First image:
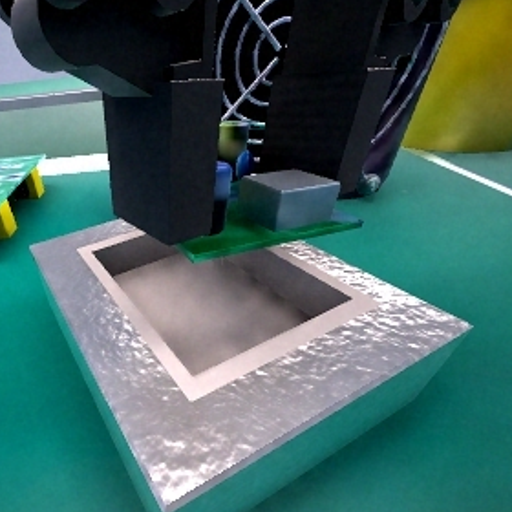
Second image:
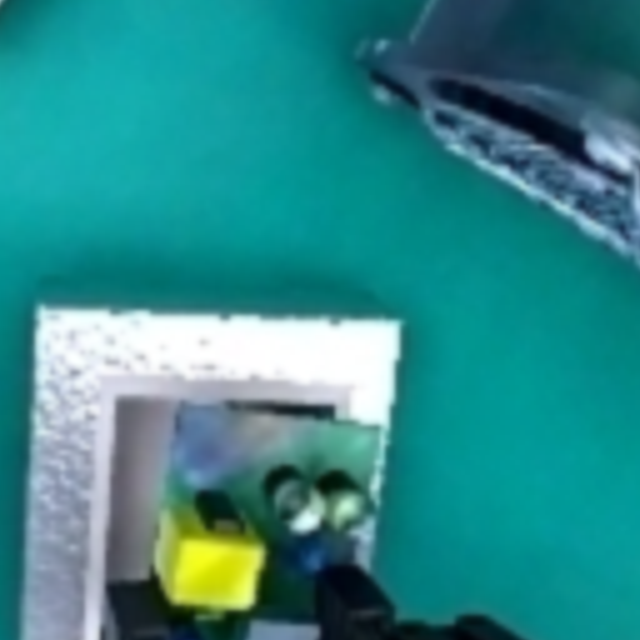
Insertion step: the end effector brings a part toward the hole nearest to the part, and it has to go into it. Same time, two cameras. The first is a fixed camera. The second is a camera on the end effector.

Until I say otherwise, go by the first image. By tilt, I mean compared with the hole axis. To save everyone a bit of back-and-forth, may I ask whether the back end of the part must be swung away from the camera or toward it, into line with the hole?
Toward

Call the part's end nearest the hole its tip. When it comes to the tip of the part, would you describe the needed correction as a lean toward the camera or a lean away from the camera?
Away

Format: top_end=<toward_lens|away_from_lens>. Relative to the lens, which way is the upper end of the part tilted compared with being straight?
top_end=away_from_lens

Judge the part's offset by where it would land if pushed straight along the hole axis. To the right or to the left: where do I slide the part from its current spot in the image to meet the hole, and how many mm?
To the left, 1.8 mm

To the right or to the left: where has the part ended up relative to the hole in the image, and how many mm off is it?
To the right, 1.8 mm

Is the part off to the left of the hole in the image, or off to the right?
It's off to the right.

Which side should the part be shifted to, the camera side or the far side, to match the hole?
The camera side, 6.4 mm.

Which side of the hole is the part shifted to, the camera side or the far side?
The far side, 6.4 mm.

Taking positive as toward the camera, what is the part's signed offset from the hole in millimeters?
-6.4 mm

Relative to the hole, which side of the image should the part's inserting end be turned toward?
Right

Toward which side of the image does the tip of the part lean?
Left

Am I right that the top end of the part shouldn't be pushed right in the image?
Yes
